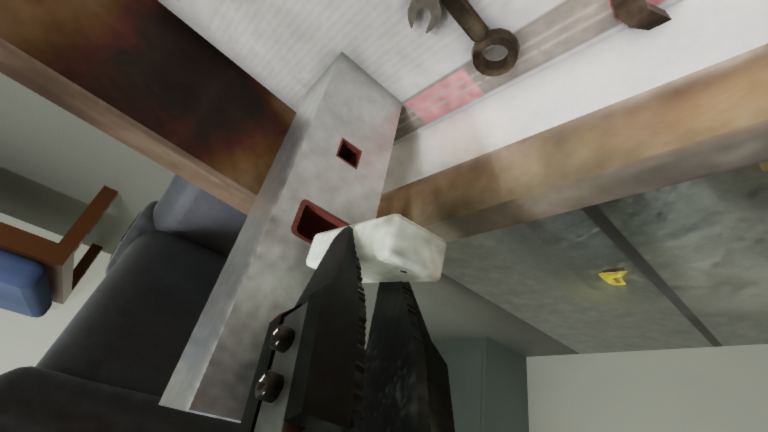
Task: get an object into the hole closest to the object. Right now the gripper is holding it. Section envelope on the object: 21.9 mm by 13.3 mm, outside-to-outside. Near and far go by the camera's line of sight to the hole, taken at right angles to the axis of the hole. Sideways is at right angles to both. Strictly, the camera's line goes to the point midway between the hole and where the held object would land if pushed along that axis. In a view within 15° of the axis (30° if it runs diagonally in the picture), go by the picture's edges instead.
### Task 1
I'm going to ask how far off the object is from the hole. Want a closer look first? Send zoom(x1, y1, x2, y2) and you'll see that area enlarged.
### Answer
zoom(250, 170, 470, 390)
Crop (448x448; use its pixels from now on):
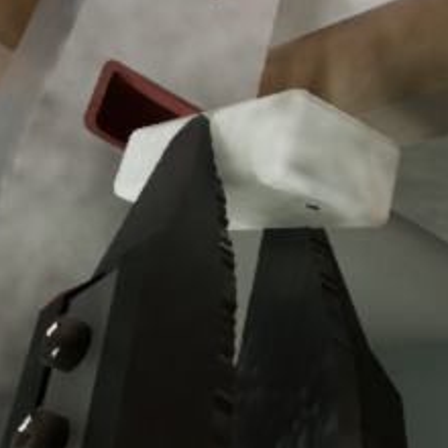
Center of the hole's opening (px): (152, 122)
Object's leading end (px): (169, 181)
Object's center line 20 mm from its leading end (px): (230, 173)
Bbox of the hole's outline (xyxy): [92, 66, 205, 177]
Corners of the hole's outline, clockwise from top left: (114, 66), (205, 118), (189, 177), (92, 127)
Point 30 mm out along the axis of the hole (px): (240, 71)
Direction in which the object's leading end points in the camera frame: [-0.62, 0.16, 0.77]
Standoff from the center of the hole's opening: 10 mm
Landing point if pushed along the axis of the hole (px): (142, 193)
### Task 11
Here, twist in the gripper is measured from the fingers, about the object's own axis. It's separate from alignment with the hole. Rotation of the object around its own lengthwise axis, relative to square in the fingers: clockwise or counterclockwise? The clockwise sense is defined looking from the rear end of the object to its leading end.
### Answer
Counterclockwise
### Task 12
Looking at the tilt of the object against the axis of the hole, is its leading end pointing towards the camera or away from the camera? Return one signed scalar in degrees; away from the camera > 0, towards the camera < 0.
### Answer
7
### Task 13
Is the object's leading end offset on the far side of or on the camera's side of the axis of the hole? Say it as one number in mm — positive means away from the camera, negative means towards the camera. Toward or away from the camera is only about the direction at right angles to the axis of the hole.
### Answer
-10
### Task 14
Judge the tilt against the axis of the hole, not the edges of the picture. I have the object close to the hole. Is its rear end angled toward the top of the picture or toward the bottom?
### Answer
Bottom
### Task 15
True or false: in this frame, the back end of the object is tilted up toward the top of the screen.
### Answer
False
